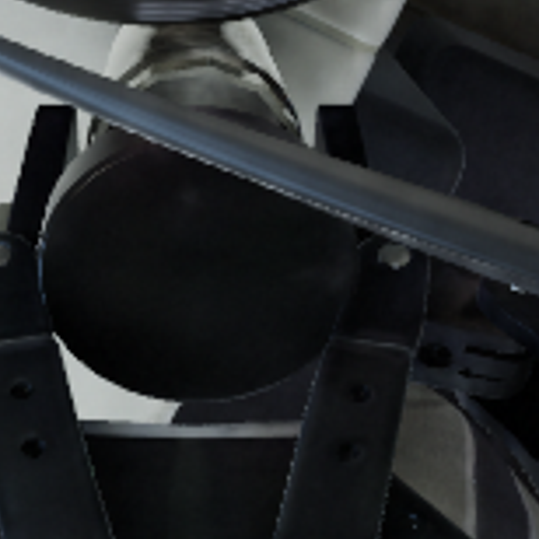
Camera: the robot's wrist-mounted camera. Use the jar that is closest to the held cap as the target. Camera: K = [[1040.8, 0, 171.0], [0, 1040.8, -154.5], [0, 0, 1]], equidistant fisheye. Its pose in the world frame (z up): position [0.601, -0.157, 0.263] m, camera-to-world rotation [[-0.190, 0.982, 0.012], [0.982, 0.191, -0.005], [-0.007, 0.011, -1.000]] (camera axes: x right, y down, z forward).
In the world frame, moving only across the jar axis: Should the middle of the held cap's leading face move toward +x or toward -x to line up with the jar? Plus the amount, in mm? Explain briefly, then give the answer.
Move to the right ≈ 0.4 mm, along [-0.24, 0.97, 0.00]
Move further from the camera ≈ -0.1 mm, along [0.97, 0.24, 0.00]
x: 0.4 × -0.24 + -0.1 × 0.97 = -0.2 mm
Answer: 0.2 mm -x

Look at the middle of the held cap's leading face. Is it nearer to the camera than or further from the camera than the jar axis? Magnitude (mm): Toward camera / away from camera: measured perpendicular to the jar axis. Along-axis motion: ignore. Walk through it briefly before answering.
Leading end at (196, 243), jar at (195, 171)
Gap along the axis ≈ 33.3 mm
Pushed straight on, it lands at (193, 172)
Its miss has a component of 0.5 px further from the camera
Scale that way ≈ 5.31 px/mm
Offset = 0.5 / 5.31 = 0.1 mm
Answer: 0.1 mm further

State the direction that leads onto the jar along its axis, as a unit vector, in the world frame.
[0.00, 0.00, -1.00]

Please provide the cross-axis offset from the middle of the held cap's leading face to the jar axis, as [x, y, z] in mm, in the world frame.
[-0.2, 0.3, 0.0]

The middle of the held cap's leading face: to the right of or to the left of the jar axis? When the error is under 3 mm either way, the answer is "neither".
neither

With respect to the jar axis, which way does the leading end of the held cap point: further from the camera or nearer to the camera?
nearer

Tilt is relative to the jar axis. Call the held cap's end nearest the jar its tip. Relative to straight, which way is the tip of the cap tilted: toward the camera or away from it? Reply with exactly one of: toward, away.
toward

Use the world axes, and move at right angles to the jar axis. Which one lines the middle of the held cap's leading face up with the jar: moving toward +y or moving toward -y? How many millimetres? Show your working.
Move to the right ≈ 0.4 mm, along [-0.24, 0.97, 0.00]
Move further from the camera ≈ -0.1 mm, along [0.97, 0.24, 0.00]
y: 0.4 × 0.97 + -0.1 × 0.24 = 0.4 mm
Answer: 0.4 mm +y

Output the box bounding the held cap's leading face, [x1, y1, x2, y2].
[44, 104, 349, 363]

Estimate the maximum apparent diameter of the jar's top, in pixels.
218

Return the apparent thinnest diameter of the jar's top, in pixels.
201

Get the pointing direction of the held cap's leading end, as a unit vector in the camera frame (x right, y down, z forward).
[0.00, -0.14, 0.99]
